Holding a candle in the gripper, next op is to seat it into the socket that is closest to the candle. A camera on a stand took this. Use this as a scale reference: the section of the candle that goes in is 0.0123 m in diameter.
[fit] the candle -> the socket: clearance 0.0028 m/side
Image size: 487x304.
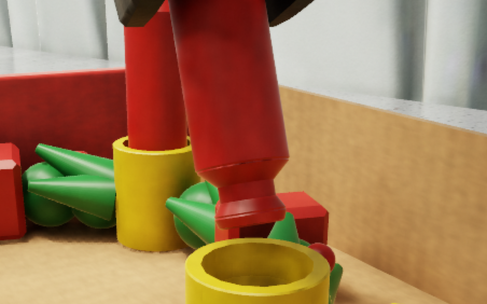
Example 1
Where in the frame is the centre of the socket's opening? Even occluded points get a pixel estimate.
x=257, y=263

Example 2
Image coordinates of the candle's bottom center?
x=252, y=225

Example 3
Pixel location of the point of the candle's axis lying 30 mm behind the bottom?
x=224, y=47

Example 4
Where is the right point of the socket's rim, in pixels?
x=313, y=264

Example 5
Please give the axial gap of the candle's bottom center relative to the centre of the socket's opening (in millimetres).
5.3 mm

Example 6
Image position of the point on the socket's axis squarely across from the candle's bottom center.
x=258, y=233

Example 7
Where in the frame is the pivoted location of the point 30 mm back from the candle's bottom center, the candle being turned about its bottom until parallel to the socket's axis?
x=256, y=41

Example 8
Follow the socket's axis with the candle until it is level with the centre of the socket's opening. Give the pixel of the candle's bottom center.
x=251, y=254

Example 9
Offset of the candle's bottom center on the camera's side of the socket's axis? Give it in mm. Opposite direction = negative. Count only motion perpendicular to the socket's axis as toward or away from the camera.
-3.8

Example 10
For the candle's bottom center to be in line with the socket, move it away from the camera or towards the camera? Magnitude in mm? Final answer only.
towards, 3.8 mm

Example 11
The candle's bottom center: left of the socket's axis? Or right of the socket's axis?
left

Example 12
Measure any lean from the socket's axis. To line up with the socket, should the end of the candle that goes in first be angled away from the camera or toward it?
away

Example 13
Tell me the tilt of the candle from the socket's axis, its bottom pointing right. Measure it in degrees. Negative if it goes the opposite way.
10
